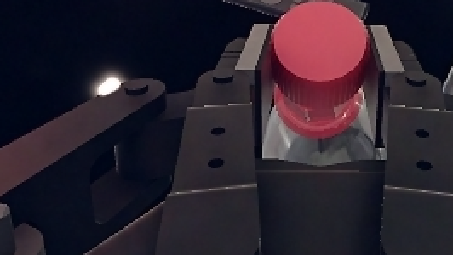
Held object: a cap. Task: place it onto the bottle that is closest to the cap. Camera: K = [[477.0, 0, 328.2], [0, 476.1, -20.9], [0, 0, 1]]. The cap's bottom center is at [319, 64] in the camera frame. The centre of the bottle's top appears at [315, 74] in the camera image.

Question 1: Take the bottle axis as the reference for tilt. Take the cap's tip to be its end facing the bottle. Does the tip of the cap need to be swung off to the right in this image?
Yes.

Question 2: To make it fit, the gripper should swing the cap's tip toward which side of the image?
Right

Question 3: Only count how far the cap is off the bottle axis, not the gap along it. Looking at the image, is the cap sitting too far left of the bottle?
No

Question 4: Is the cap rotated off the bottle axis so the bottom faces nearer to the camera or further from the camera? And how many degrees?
3° nearer

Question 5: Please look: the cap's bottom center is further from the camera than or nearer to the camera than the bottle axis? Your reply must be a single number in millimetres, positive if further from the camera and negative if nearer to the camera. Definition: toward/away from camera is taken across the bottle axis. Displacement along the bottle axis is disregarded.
0.5
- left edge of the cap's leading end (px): [271, 70]
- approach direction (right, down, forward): [0.05, 0.56, 0.83]
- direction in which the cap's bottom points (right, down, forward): [-0.02, 0.61, 0.79]
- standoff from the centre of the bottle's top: 6.6 mm
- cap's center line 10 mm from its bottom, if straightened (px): [317, 50]
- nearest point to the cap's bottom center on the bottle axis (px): [313, 66]
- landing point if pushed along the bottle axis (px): [320, 72]
